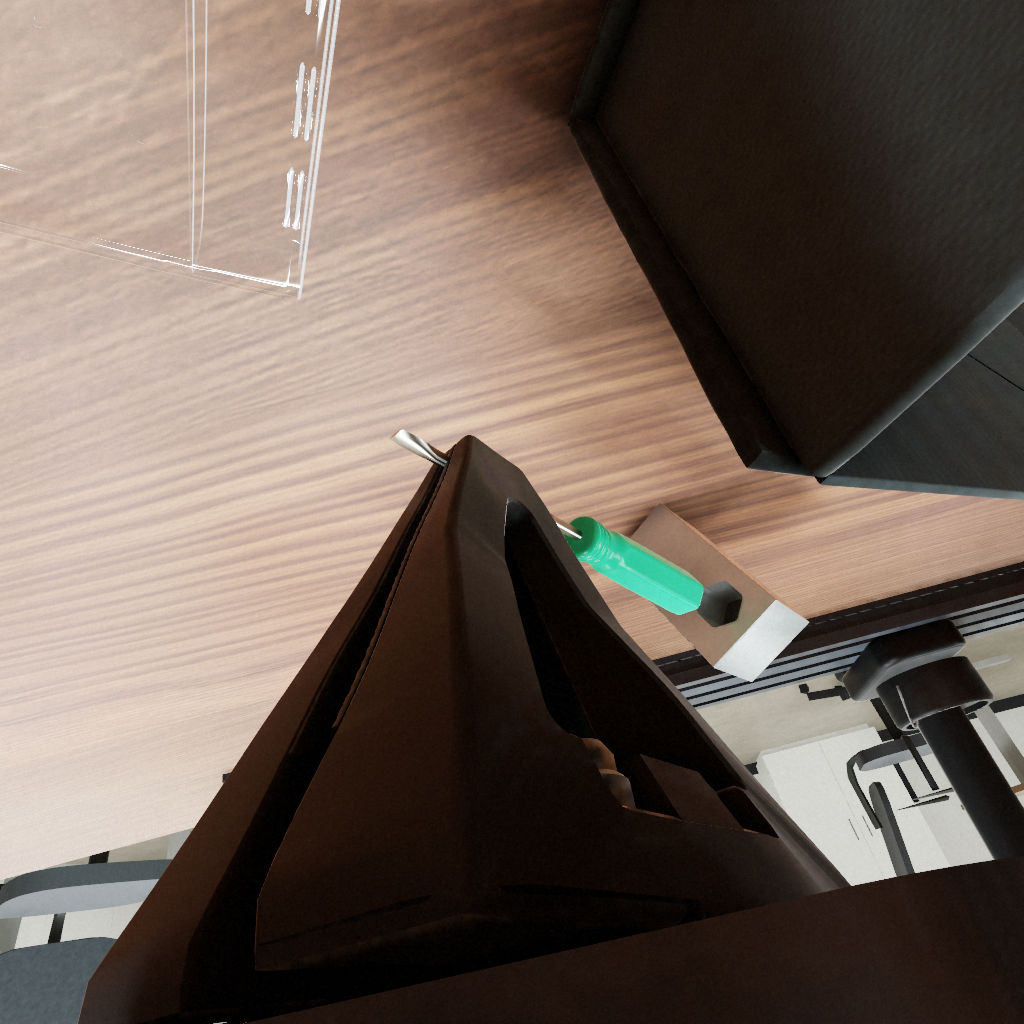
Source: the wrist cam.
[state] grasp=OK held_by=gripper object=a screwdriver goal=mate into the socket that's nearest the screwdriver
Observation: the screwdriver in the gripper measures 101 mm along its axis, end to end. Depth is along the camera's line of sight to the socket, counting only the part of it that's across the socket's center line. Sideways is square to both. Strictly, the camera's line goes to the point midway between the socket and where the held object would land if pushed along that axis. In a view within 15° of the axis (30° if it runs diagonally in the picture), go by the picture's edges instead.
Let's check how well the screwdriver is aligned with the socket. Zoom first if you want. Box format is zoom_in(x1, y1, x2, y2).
zoom_in(600, 500, 810, 710)
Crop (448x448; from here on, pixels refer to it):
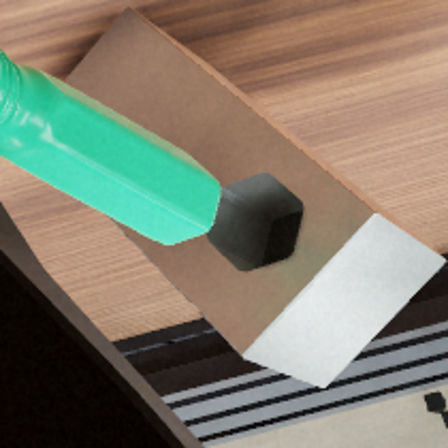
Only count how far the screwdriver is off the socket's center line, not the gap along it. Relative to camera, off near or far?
Near
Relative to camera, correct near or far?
Far
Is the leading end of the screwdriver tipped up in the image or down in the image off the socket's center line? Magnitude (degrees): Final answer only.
0 degrees
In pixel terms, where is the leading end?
(186, 205)
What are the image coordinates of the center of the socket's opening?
(254, 221)
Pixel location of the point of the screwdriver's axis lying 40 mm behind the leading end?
(16, 110)
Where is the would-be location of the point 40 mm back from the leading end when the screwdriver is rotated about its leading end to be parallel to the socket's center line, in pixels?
(15, 113)
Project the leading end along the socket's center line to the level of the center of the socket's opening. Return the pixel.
(256, 242)
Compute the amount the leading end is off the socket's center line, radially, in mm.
3 mm
